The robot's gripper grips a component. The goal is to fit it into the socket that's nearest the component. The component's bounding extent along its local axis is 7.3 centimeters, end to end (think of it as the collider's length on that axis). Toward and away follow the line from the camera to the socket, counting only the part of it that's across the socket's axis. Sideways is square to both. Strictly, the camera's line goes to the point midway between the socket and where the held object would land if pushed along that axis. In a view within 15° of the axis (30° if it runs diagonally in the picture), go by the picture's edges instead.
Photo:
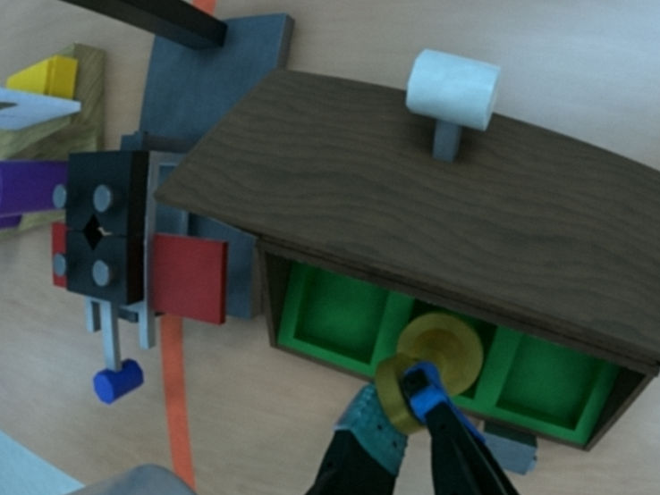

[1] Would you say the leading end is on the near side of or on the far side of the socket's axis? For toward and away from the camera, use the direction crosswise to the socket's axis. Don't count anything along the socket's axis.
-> Far side
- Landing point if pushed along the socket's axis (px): (442, 350)

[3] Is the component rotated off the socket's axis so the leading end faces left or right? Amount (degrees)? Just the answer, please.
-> Right, 5 degrees
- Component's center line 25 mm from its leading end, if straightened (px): (432, 371)

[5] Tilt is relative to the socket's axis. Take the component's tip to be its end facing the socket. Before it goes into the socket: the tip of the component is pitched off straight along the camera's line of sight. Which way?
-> Away from the lens

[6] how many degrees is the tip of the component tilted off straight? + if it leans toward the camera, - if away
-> -2°
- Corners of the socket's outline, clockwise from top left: (413, 290), (502, 318), (473, 400), (390, 372)
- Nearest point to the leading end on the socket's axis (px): (443, 350)
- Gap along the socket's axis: 4.7 mm
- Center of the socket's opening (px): (444, 346)
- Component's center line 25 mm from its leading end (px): (428, 367)
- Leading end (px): (440, 353)
